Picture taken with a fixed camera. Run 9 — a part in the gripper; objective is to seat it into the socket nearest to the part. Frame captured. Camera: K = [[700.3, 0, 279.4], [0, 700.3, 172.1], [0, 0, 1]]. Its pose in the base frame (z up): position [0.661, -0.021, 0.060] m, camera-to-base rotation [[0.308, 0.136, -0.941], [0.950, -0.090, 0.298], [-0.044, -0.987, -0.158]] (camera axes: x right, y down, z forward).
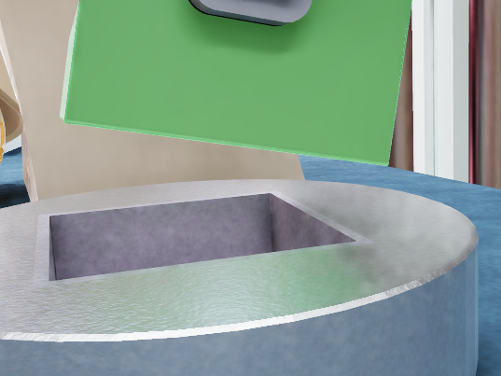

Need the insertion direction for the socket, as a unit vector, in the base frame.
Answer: [0.00, 0.00, -1.00]
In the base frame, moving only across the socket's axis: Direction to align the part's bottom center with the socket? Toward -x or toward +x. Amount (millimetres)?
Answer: -x, 11 mm
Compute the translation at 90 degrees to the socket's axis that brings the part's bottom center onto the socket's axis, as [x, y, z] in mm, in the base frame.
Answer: [-11.2, -3.8, 0.0]
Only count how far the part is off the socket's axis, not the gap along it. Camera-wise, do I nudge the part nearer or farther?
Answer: farther
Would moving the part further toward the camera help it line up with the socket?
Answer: No
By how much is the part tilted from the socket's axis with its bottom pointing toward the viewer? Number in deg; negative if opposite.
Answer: 5
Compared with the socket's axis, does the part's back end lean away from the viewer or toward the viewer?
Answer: Away
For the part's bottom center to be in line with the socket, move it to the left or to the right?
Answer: Left
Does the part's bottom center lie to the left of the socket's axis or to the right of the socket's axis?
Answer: Right
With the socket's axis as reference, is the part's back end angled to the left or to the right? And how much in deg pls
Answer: Right, 11°
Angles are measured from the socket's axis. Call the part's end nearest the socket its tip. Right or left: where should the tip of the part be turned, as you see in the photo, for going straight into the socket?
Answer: right
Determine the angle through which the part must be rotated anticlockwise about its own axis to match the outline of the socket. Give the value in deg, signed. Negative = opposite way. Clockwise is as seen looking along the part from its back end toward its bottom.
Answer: 0
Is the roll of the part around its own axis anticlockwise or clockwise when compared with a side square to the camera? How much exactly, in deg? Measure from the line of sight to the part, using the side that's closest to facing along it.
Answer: Anticlockwise, 12°
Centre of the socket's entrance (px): [184, 227]
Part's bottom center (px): [204, 139]
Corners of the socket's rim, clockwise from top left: [49, 215], [270, 192], [357, 241], [48, 281]
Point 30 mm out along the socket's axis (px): [176, 104]
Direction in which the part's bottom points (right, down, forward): [-0.14, 0.99, 0.05]
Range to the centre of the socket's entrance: 17.4 cm
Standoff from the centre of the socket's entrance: 22 mm
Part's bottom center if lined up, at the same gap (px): [178, 136]
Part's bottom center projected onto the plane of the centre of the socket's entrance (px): [209, 235]
